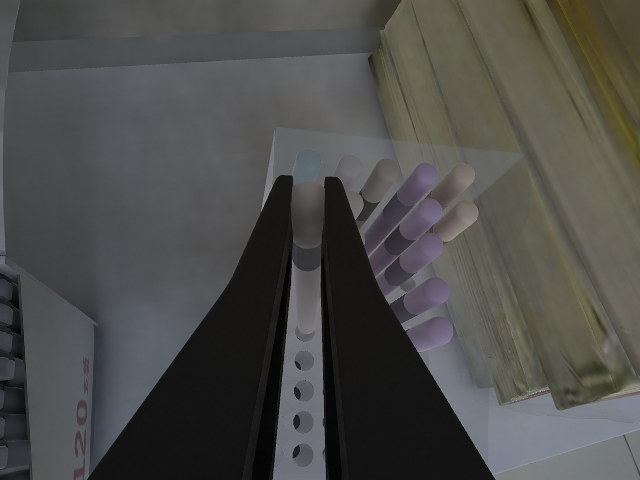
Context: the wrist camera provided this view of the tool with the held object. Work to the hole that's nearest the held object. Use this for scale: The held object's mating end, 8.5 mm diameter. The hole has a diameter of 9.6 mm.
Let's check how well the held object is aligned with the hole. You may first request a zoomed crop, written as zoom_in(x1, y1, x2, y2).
zoom_in(260, 270, 360, 370)
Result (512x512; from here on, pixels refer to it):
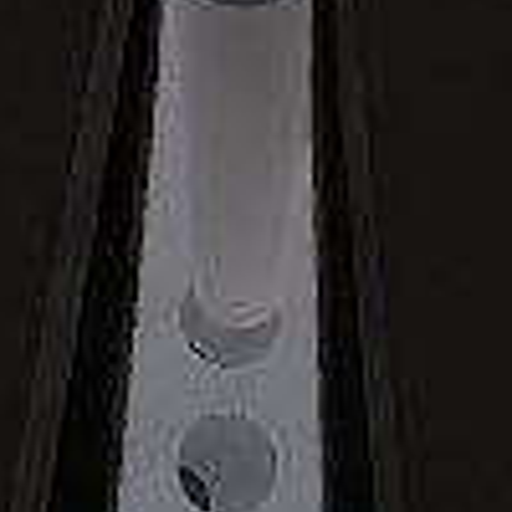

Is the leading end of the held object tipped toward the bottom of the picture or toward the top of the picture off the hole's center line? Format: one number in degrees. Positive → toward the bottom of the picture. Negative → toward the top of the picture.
1

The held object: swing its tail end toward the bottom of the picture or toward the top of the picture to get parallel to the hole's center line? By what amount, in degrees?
1° down

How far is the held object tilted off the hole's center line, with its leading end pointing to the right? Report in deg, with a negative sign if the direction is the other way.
9

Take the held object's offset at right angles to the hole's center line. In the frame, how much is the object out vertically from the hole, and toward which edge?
1.6 mm, toward the top edge

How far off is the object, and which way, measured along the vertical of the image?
1.6 mm toward the top
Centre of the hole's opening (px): (230, 316)
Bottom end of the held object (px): (240, 286)
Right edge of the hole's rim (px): (280, 318)
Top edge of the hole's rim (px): (230, 266)
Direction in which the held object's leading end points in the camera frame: [-0.03, 0.37, 0.93]

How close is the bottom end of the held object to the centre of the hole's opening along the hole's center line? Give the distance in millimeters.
Hard to tell from nearly end-on: probably 0 to 13 mm. A side view would settle it.
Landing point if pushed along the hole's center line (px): (227, 300)
